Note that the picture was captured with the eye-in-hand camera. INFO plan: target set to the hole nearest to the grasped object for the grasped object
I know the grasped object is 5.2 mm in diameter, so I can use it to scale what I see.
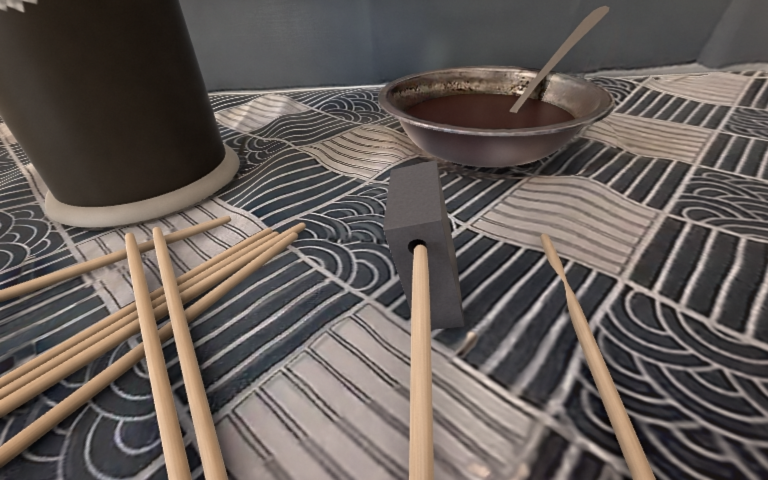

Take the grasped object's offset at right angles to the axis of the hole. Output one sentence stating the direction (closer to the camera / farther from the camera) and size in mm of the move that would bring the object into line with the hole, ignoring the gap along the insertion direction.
Move it 2 mm farther from the camera.

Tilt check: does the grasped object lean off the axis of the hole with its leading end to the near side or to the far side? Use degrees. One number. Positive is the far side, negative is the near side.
-12

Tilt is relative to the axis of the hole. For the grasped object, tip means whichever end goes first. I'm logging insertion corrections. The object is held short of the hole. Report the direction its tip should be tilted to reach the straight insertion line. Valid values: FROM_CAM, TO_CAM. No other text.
FROM_CAM
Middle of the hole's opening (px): (417, 247)
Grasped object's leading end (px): (420, 247)
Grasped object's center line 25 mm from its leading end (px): (420, 318)
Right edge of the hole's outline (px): (428, 247)
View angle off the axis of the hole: 38 degrees
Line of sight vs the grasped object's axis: 50 degrees
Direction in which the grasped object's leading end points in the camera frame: [0.06, -0.75, 0.65]
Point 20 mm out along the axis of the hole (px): (417, 291)
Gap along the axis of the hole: 3 mm
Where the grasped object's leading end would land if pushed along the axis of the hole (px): (420, 242)
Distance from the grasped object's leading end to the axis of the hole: 2 mm
